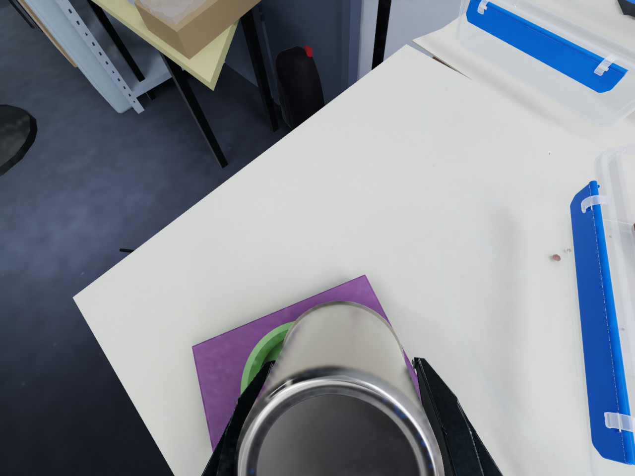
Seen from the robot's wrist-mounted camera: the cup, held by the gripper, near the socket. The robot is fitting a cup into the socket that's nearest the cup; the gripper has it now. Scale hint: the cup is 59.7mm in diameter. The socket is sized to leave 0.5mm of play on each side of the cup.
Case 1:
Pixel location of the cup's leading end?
[341, 363]
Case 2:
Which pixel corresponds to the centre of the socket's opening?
[302, 383]
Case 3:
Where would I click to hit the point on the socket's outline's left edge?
[247, 383]
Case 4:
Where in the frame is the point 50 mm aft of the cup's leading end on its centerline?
[338, 416]
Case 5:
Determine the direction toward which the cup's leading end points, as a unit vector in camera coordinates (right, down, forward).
[0.09, 0.08, 0.99]
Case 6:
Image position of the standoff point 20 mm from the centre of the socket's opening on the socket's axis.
[298, 383]
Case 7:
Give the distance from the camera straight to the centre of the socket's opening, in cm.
18.3 cm
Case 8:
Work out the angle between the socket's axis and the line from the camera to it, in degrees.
6.2 degrees
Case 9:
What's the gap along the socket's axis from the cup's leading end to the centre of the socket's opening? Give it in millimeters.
Unclear when looking along the axis: roughly 18 to 37 mm. A side view would settle it.
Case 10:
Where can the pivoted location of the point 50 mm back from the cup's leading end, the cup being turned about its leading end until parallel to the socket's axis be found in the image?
[342, 351]
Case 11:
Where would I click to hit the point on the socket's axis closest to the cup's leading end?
[296, 382]
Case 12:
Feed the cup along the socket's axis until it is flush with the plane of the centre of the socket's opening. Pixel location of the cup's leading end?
[340, 366]
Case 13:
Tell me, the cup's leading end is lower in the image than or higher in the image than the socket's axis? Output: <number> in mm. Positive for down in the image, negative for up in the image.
-8.4
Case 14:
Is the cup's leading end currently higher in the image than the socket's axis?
yes
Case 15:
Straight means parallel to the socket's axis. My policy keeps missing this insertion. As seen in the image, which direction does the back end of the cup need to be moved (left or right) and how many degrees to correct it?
Right, 2.1 degrees
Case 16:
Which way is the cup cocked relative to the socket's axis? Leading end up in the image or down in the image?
up
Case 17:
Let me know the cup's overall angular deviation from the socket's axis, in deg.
22.3 degrees
